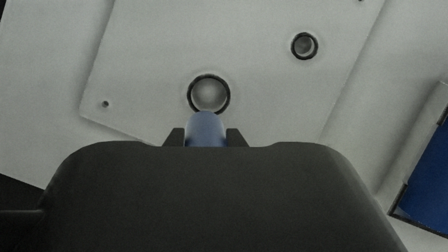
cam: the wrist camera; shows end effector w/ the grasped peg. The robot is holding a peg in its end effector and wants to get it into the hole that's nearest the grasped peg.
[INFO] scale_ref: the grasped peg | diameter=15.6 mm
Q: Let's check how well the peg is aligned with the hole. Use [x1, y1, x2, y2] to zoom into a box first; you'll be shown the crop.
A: [170, 60, 280, 170]
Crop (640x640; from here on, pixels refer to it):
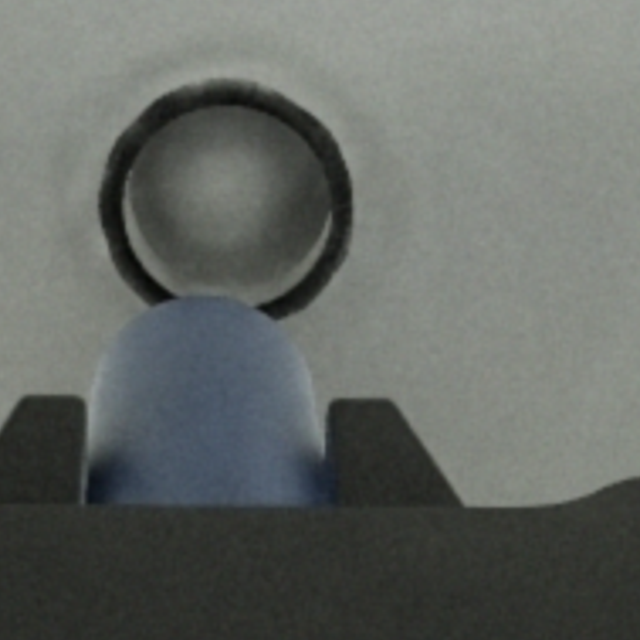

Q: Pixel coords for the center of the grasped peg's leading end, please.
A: (202, 401)

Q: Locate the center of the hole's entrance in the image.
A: (227, 209)

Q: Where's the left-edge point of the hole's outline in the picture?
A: (122, 209)

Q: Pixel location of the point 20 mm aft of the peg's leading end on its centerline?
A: (205, 491)

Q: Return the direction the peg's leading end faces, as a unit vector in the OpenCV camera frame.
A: [-0.05, -0.28, 0.96]

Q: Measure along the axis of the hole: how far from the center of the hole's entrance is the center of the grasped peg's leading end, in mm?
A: Can't tell exactly when looking along the axis: roughly 14 to 39 mm. A look from the side would settle it.

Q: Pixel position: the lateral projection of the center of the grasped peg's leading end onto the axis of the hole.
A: (207, 317)

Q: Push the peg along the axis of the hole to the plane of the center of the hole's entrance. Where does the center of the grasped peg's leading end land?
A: (223, 282)

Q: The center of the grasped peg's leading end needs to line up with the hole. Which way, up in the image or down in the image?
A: up

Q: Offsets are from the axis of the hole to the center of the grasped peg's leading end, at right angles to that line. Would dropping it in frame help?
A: No

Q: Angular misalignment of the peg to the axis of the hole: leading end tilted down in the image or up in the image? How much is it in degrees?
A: 0°

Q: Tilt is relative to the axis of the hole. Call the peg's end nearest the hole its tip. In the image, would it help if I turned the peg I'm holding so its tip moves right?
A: Yes

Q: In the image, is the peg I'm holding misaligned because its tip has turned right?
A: No

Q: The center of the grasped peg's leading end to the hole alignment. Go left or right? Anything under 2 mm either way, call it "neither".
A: neither
